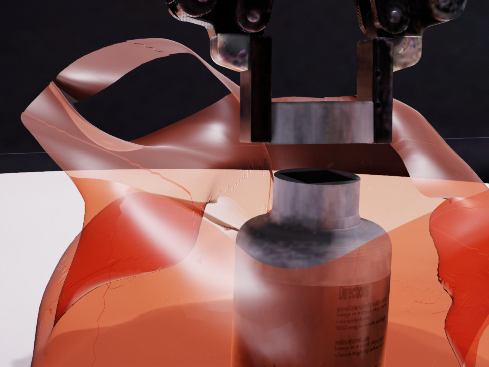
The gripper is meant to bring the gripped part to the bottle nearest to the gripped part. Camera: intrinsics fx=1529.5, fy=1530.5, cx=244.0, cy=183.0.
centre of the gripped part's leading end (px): [318, 142]
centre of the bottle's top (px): [317, 176]
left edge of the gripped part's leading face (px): [263, 143]
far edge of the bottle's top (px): [317, 167]
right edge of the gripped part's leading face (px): [373, 142]
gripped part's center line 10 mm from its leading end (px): [318, 114]
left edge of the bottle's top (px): [273, 174]
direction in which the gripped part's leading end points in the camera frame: [0.01, 1.00, 0.05]
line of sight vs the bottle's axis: 79°
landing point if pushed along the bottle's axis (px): [316, 175]
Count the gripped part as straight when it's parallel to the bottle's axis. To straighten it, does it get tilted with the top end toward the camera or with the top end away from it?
Top toward
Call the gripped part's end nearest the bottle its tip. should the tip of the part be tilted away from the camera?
yes
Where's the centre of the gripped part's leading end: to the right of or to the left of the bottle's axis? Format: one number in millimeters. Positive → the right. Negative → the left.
-0.1
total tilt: 9°
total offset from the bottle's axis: 1.6 mm
